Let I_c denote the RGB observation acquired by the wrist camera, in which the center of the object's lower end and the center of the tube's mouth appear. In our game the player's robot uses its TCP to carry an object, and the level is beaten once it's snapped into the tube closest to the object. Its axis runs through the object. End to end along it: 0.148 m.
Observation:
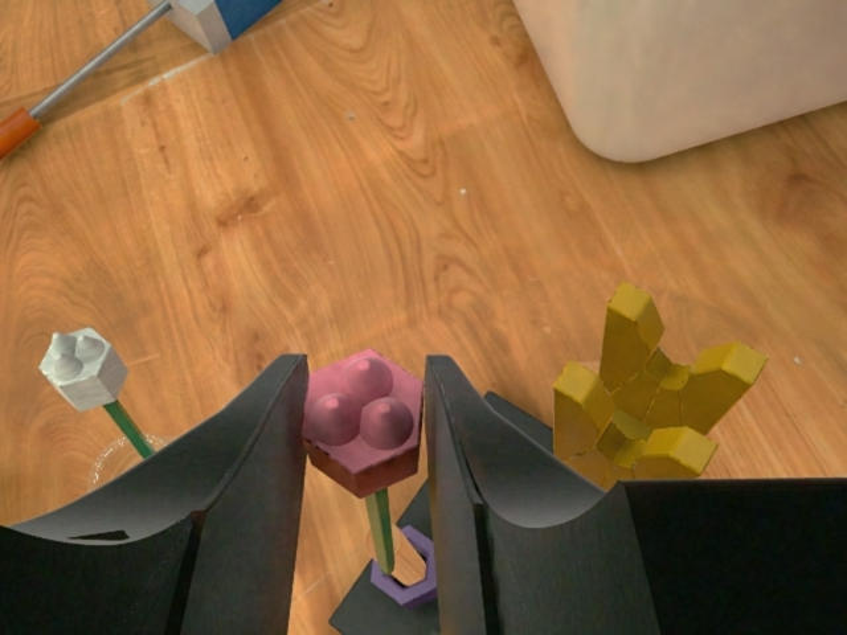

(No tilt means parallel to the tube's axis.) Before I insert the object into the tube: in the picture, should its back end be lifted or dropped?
Dropped
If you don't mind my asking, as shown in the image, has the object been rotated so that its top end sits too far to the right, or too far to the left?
Its top end sits 7.1° too far to the right.
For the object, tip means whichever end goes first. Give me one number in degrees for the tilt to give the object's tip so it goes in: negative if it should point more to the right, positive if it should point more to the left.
-7.1°
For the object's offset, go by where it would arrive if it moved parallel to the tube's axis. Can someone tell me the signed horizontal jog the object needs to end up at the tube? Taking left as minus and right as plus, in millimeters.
-1.8 mm
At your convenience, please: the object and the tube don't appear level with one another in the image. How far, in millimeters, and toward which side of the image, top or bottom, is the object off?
Toward the bottom, 8.9 mm
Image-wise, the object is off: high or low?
Low
